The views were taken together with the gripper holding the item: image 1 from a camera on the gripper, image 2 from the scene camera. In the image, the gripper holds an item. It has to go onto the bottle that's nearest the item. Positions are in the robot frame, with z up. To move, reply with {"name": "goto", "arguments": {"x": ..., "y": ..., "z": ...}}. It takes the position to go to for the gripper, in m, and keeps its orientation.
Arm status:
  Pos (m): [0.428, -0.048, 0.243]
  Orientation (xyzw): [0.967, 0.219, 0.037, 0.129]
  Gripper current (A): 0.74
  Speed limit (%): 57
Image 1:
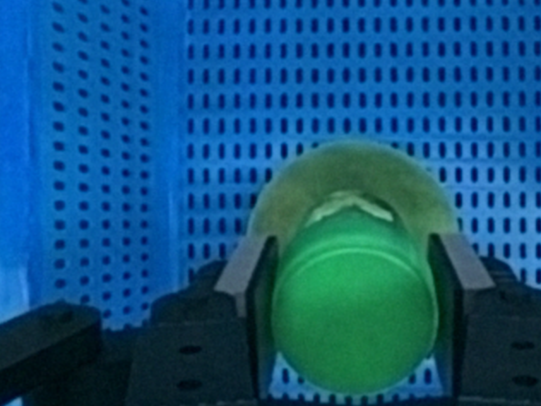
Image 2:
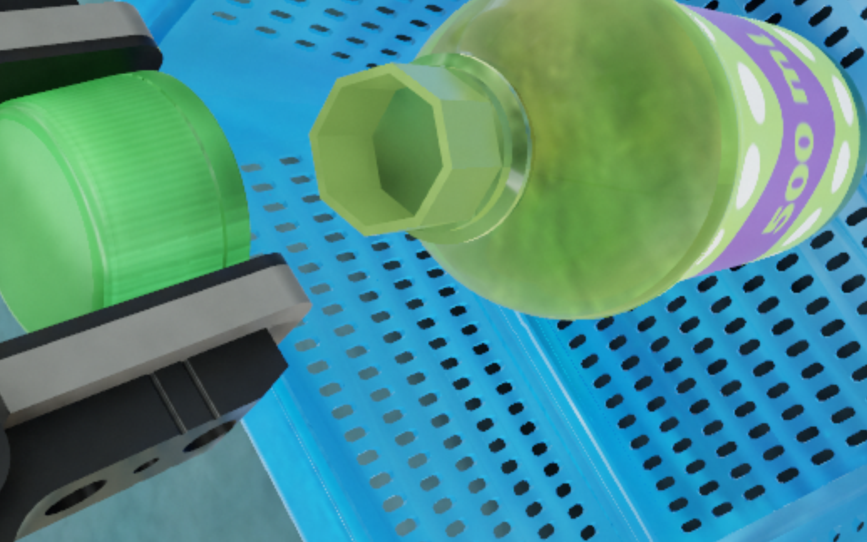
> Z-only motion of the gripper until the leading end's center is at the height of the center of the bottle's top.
{"name": "goto", "arguments": {"x": 0.428, "y": -0.048, "z": 0.207}}
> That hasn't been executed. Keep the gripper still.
{"name": "goto", "arguments": {"x": 0.428, "y": -0.048, "z": 0.243}}
